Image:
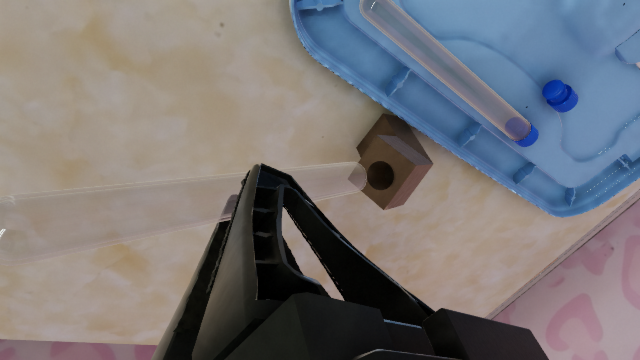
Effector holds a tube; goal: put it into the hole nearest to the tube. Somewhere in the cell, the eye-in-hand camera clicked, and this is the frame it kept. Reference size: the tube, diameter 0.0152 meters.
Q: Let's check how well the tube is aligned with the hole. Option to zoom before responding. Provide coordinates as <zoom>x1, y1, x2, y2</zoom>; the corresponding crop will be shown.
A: <zoom>260, 80, 420, 240</zoom>
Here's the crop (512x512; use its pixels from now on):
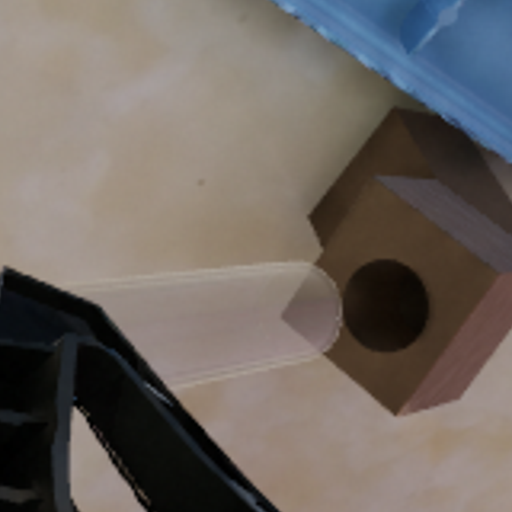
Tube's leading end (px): (297, 311)
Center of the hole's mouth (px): (384, 306)
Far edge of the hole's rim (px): (342, 311)
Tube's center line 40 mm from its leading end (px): (150, 334)
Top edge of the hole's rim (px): (379, 259)
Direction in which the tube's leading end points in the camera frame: [0.53, -0.08, 0.84]
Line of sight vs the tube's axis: 28°
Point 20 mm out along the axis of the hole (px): (331, 312)
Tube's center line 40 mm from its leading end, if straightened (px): (149, 328)
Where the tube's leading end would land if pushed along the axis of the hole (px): (375, 302)
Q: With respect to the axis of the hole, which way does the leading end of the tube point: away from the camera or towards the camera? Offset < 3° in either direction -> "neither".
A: neither
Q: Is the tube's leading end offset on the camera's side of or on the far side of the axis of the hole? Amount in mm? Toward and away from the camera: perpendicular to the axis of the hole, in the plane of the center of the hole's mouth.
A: Far side, 1.6 mm
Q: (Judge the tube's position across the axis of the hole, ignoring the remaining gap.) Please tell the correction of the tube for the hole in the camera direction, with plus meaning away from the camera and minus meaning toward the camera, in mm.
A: -1.6 mm
